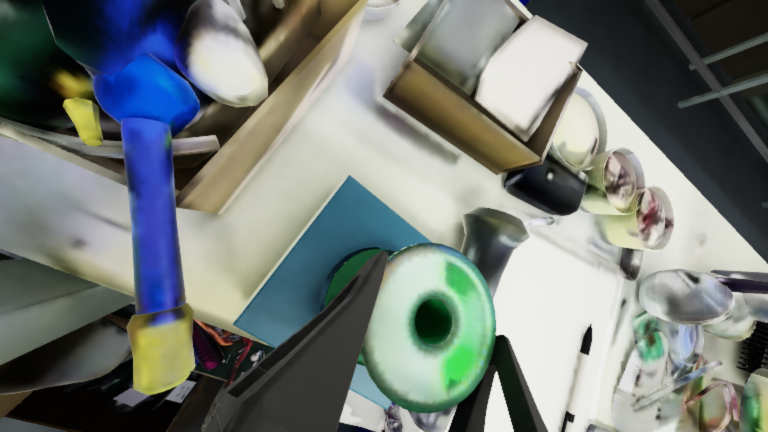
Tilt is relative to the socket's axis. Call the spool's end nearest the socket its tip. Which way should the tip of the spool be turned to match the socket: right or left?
Right

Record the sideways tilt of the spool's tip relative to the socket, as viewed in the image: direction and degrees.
Left, 3°

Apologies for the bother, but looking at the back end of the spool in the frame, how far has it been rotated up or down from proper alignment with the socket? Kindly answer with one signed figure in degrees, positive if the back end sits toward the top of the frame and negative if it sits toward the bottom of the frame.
+10°
